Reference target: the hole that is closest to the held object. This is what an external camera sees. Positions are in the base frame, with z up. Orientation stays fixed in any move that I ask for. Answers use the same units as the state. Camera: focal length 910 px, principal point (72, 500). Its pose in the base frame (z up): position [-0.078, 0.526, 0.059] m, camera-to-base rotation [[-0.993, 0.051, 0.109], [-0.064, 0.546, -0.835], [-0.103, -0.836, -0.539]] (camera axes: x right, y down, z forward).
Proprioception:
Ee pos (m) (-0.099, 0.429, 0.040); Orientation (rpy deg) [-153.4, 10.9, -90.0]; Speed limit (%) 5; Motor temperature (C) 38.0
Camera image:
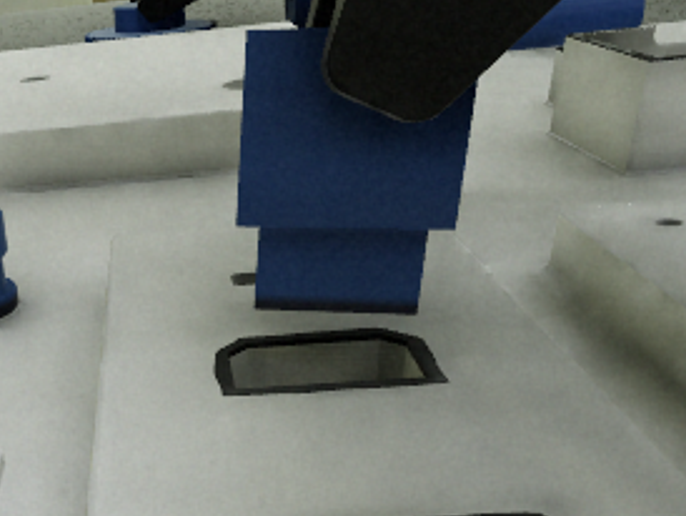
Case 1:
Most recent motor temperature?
38.0 C
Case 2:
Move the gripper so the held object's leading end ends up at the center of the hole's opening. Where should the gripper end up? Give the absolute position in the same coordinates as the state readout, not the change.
(-0.097, 0.432, 0.035)
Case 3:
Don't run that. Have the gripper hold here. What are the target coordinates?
(-0.099, 0.429, 0.040)
